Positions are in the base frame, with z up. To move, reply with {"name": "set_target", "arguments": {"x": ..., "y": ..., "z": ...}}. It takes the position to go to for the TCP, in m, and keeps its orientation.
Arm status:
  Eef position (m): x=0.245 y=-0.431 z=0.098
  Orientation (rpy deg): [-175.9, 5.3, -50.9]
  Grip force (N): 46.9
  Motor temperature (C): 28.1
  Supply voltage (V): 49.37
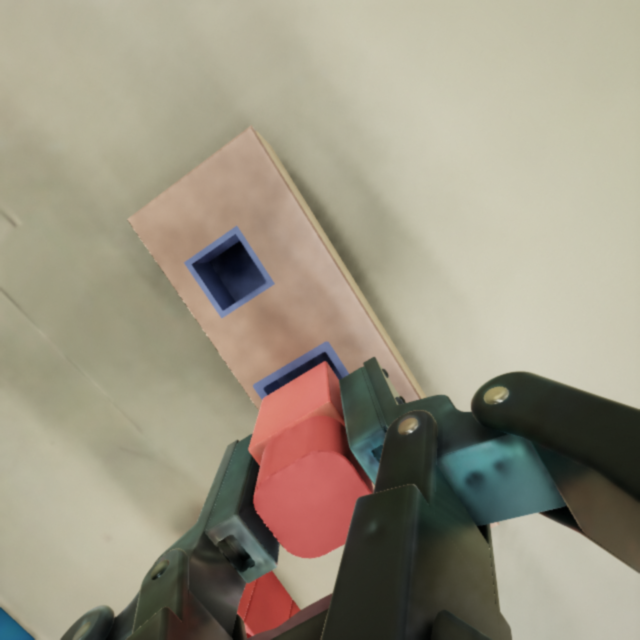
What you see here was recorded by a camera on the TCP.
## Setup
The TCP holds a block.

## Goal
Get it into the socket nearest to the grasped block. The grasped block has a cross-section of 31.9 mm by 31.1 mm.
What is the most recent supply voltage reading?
49.37 V
